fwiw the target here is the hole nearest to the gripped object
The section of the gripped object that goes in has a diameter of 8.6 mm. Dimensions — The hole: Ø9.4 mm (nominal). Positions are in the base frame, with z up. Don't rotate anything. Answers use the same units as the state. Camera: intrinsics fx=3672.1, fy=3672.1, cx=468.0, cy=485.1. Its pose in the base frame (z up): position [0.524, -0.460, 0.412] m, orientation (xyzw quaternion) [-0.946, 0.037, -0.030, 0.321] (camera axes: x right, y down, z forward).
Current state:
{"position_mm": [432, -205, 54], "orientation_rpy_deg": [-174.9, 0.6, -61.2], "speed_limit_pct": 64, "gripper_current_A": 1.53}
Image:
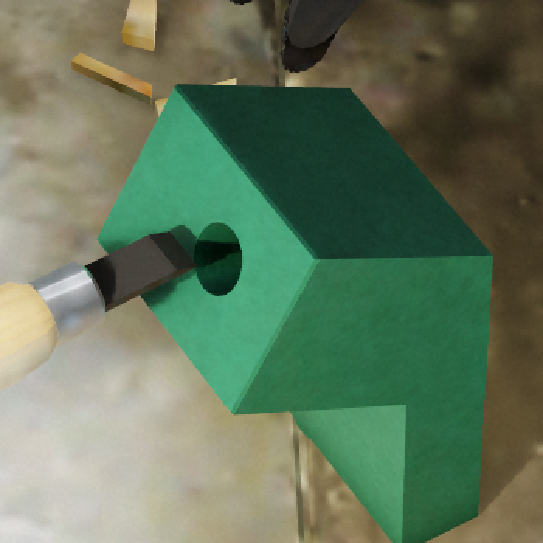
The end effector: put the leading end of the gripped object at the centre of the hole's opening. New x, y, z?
[436, -206, 52]

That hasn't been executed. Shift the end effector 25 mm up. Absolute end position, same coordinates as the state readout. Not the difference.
[432, -205, 79]
